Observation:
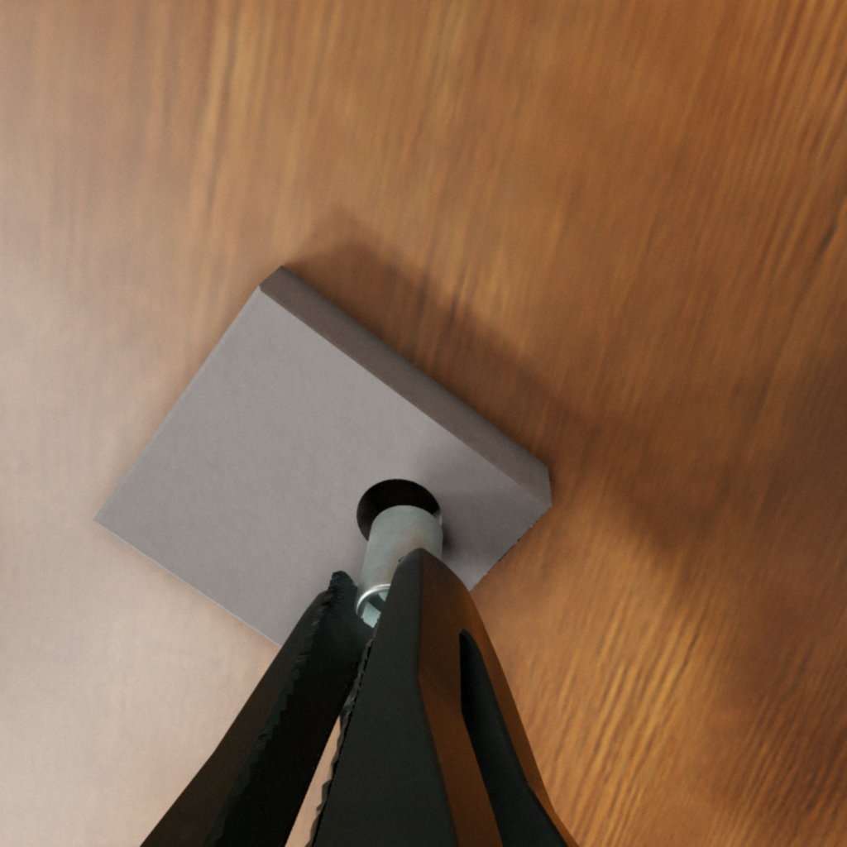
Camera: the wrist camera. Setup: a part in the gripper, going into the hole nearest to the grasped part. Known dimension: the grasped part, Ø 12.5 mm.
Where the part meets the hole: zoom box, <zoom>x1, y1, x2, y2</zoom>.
<zoom>330, 400, 530, 600</zoom>
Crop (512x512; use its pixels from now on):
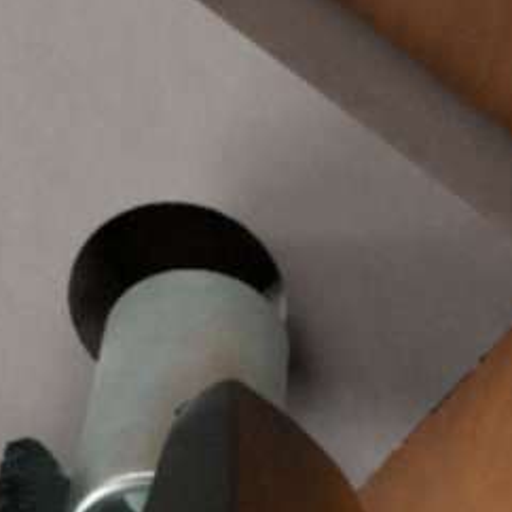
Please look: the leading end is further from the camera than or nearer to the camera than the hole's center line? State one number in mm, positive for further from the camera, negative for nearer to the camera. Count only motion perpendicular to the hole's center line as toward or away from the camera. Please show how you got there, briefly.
Leading end at (197, 339), hole at (176, 301)
Gap along the axis ≈ 1.8 mm
Pushed straight in, it lands at (200, 327)
Its miss has a component of 19.9 px further from the camera
Scale that way ≈ 13.13 px/mm
Offset = 19.9 / 13.13 = 1.5 mm
So: 1.5
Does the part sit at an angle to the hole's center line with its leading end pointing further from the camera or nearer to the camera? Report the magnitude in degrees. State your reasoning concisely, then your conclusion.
If it were straight, the part would be seen about 29° from end-on
It's seen about 39° from end-on
Its tail end leans 39 - 29 = 10° further from the camera, so its leading end points nearer to the camera
So: 10° nearer
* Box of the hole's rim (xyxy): [68, 202, 285, 398]
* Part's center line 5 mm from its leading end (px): (189, 387)
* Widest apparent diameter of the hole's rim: 219 px
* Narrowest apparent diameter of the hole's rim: 193 px
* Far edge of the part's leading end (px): (181, 409)
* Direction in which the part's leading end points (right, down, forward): [0.09, -0.51, 0.85]
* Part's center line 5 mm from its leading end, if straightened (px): (189, 376)
